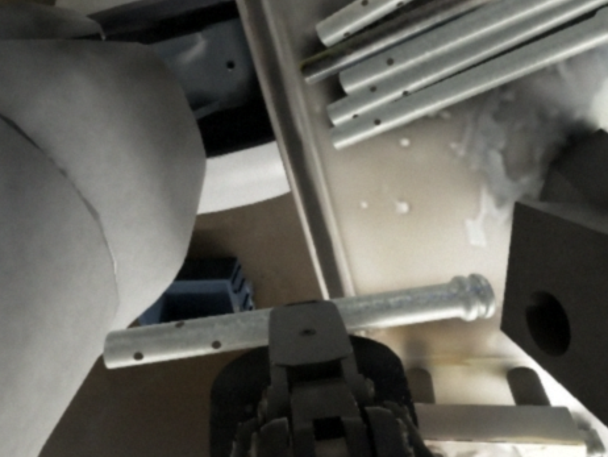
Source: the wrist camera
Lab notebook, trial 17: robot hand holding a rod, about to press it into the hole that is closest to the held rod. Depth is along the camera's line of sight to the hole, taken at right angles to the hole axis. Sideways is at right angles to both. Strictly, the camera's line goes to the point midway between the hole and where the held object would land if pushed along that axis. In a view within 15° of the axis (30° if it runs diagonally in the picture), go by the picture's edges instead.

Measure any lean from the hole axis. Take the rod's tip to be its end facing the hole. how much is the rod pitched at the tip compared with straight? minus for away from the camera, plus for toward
+4.9°

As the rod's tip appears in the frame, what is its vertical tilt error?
Tip tilted up

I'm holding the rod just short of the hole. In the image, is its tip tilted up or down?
Up

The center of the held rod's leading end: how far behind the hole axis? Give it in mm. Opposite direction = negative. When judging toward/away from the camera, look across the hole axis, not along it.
6.6

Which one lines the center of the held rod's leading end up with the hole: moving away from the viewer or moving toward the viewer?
Toward

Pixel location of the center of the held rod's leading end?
(484, 294)

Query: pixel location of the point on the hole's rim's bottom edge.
(553, 356)

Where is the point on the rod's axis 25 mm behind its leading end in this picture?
(415, 304)

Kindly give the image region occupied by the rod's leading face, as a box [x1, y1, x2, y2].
[473, 272, 497, 317]

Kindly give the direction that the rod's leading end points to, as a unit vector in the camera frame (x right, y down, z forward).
[0.99, -0.12, 0.07]

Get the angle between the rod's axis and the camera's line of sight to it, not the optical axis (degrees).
64.5

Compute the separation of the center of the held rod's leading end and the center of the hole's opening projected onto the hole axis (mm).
16.0

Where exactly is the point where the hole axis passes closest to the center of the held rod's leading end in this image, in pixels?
(500, 322)

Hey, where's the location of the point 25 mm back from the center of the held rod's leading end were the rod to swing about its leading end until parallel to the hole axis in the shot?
(415, 294)

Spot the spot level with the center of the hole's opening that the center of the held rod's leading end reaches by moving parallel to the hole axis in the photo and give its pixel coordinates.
(527, 294)
